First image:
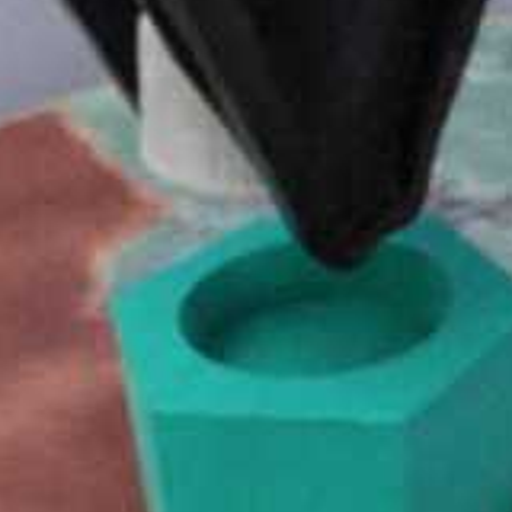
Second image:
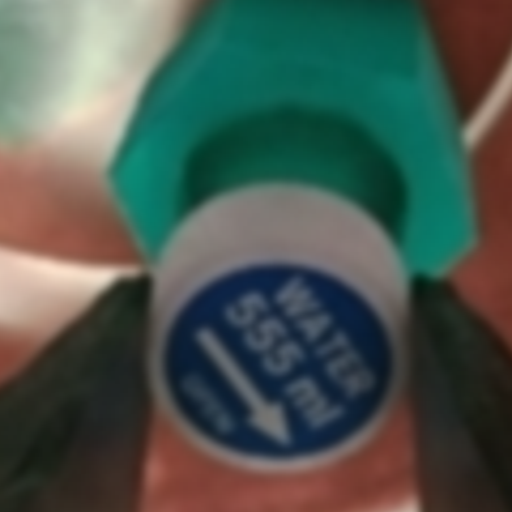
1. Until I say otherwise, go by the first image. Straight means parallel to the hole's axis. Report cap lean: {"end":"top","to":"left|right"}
{"end":"top","to":"right"}
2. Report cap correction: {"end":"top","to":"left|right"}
{"end":"top","to":"left"}
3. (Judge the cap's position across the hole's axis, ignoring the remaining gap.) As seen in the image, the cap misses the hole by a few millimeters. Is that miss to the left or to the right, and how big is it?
To the left, 1.4 mm
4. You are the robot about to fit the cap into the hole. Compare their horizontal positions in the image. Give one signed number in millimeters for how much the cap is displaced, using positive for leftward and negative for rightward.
+1.4 mm
